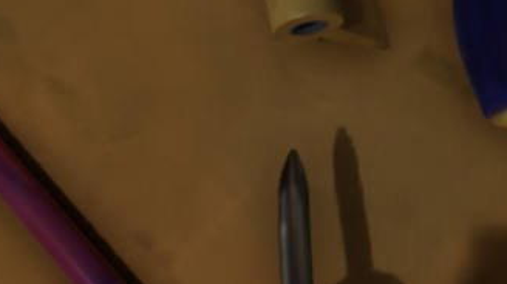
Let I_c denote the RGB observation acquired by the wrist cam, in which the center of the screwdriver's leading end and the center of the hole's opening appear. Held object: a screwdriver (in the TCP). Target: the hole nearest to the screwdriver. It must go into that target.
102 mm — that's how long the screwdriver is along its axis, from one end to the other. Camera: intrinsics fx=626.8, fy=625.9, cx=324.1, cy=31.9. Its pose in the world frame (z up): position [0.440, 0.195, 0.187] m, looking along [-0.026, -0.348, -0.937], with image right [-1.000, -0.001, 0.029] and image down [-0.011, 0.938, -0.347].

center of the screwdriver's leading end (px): [293, 150]
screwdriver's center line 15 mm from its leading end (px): [294, 228]
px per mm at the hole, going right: 4.6

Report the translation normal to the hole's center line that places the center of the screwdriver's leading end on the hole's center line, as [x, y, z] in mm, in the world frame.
[-8.5, -1.9, -4.6]
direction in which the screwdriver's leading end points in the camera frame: [-0.04, -0.86, 0.51]

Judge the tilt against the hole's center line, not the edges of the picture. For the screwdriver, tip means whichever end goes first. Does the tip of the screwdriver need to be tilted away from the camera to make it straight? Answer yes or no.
no

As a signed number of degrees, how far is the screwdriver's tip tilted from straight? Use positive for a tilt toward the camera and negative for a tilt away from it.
-10.9°
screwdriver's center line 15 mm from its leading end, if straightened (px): [309, 228]
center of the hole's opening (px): [309, 28]

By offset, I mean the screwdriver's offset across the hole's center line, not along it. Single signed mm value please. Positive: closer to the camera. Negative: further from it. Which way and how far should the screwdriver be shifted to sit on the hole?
-5.1

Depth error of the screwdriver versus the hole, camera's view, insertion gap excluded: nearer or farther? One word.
nearer

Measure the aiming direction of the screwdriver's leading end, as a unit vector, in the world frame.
[0.04, -0.98, -0.18]

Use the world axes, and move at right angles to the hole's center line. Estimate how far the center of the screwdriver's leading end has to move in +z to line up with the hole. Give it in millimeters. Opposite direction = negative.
-4.6

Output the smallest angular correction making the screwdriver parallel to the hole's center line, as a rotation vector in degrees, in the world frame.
[-10, -2, 10]
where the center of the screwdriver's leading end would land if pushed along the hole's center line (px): [268, 28]

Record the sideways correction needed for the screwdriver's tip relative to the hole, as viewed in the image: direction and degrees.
Left, 9.8°

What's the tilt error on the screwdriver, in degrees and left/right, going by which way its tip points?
9.8° right
